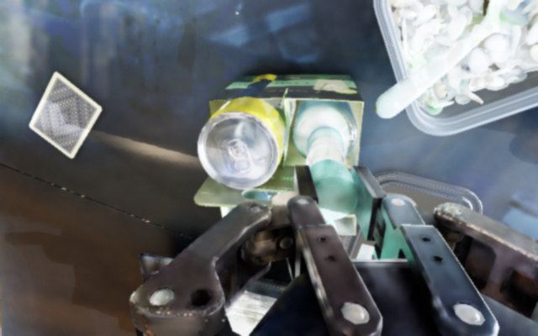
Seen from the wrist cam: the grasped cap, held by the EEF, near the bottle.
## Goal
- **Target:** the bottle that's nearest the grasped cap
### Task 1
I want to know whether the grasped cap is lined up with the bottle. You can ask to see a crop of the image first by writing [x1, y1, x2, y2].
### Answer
[260, 110, 360, 210]
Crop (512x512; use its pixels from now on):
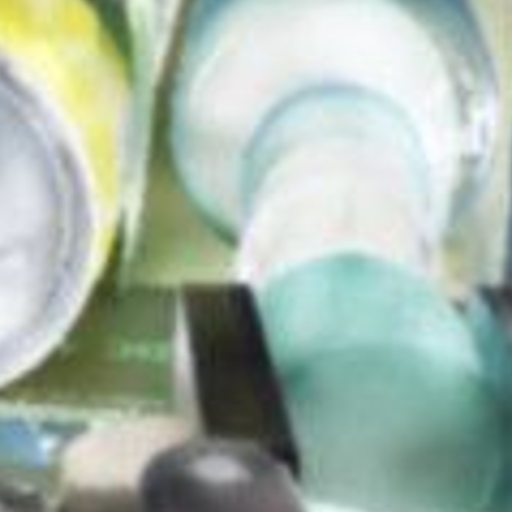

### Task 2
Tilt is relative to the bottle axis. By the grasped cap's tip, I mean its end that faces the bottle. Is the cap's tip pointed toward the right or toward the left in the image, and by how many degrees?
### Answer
Toward the left, 8°

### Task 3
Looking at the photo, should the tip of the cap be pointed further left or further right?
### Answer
It should be pointed further right.

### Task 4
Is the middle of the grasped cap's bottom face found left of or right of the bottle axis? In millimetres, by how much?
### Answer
0.0 mm

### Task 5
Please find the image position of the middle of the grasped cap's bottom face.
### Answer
[341, 359]

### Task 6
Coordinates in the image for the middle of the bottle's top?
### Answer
[340, 319]

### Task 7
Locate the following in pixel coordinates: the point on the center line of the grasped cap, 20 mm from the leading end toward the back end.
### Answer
[375, 453]

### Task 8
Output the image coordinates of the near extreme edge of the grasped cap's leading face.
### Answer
[337, 252]

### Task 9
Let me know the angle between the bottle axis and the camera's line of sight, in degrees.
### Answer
25°

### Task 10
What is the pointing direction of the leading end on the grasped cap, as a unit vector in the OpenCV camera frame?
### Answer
[0.00, -0.42, 0.91]

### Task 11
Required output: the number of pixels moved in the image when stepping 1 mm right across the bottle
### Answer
9.0

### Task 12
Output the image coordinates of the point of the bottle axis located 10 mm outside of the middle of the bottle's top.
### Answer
[342, 359]

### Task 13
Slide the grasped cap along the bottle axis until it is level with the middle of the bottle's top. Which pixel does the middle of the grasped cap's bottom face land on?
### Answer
[340, 317]

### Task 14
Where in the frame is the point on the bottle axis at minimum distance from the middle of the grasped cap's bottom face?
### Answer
[342, 361]
